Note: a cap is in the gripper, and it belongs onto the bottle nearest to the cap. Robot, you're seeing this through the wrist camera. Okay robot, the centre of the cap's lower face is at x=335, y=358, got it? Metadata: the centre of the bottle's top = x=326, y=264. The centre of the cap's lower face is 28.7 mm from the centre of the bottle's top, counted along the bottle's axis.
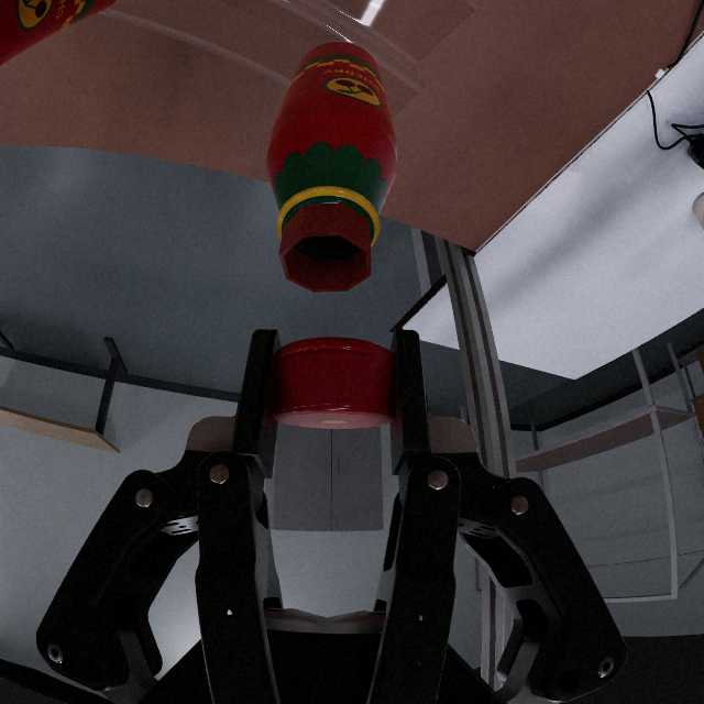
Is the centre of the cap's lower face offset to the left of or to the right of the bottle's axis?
Right
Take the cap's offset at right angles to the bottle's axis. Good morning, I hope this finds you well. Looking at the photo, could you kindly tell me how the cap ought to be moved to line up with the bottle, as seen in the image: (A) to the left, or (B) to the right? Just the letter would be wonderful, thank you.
A
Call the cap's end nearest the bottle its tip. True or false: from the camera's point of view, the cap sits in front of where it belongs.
False
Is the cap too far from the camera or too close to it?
Too far from the camera, by 8.3 mm.
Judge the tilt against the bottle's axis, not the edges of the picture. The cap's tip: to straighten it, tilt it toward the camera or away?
Away, by 8°.
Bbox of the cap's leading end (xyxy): [273, 335, 396, 374]
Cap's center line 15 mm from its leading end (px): x=334, y=408
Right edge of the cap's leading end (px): x=395, y=359
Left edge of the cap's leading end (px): x=274, y=356
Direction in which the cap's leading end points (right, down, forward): [0.00, -0.94, 0.33]
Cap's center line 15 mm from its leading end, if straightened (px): x=334, y=406
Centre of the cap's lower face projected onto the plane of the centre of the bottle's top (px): x=336, y=281
